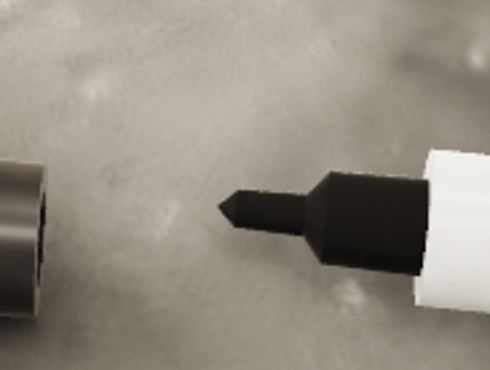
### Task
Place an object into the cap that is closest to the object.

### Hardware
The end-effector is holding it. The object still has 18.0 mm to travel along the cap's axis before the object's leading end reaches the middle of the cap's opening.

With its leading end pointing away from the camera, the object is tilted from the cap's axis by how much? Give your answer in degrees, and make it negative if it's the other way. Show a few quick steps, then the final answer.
If it were straight, the object would be seen about 92° from end-on
It's seen about 89° from end-on
Its rear end leans 92 - 89 = 3° closer to the camera, so its leading end points farther from the camera
So: 3
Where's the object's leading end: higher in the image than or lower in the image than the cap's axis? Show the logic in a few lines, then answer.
Leading end at [216, 206], cap at [40, 240]
Gap along the axis ≈ 18.0 mm
Pushed straight in, it lands at [41, 194]
Its miss has a component of 45.2 px up in the image
Scale that way ≈ 9.62 px/mm
Offset = 45.2 / 9.62 = 4.7 mm
So: Higher
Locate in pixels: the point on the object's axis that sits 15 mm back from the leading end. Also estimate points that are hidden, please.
[364, 221]
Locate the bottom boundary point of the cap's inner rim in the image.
[37, 291]
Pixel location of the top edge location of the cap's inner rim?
[44, 189]
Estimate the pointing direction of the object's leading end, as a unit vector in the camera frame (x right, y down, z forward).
[-0.99, -0.10, 0.13]
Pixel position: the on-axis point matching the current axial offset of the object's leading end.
[212, 251]
